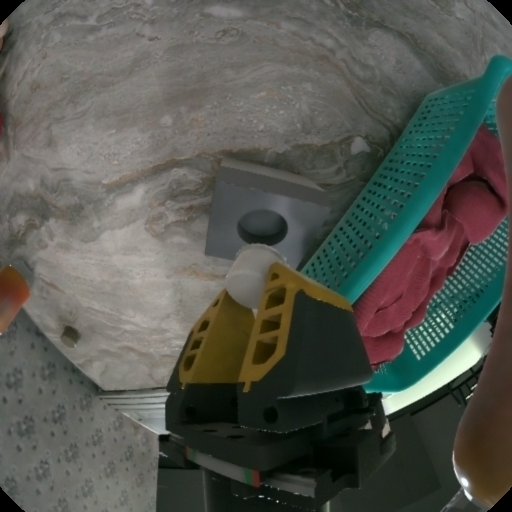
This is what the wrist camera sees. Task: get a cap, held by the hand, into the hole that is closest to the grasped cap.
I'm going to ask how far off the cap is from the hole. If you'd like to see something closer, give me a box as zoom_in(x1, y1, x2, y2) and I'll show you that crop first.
zoom_in(120, 130, 320, 330)
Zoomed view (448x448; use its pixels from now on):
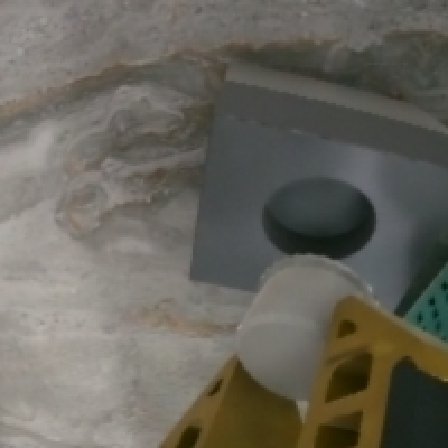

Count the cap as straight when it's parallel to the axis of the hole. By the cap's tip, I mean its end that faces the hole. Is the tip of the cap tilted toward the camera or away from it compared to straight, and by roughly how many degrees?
Away from the camera, 9°

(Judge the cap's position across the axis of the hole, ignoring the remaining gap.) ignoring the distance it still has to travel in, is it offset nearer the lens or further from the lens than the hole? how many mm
nearer the lens, 6.8 mm

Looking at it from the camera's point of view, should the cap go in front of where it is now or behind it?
behind
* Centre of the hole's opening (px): [319, 222]
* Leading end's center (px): [318, 306]
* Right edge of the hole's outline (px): [376, 224]
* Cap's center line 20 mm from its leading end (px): [293, 362]
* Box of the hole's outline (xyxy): [261, 177, 376, 262]
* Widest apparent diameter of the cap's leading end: 127 px
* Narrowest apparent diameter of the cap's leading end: 90 px
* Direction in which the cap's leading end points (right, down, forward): [0.30, -0.62, 0.73]
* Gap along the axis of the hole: 39.0 mm
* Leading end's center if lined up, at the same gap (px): [315, 321]
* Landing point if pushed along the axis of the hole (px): [321, 206]
